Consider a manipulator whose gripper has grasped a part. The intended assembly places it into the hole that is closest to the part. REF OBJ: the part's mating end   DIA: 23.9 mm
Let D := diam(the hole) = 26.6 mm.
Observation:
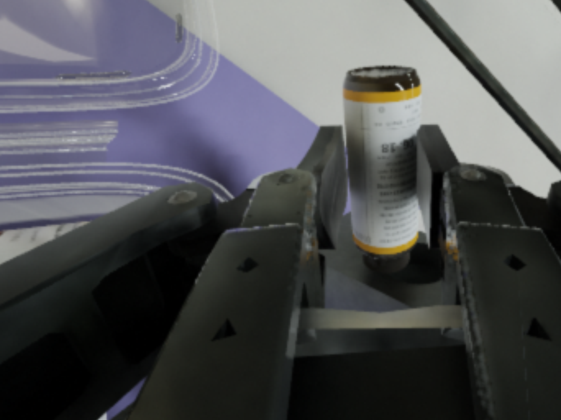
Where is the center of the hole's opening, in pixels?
(416, 261)
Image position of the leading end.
(385, 256)
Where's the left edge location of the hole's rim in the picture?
(382, 261)
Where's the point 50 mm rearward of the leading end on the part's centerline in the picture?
(382, 133)
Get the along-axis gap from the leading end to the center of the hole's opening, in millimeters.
3.0 mm
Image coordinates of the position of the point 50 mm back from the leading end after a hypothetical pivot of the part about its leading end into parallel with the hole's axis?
(382, 130)
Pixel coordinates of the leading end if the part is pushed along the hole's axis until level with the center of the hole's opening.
(385, 263)
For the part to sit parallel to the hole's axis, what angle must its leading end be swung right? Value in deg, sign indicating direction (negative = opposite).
0
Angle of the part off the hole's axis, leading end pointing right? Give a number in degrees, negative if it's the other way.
0
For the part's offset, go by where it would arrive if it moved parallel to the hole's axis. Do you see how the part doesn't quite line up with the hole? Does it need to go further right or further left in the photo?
It needs to go further right.
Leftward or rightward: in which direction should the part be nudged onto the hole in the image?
Rightward
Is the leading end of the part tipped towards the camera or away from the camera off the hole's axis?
Away
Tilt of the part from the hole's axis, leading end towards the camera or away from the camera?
Away
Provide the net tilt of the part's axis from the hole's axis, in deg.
5 degrees
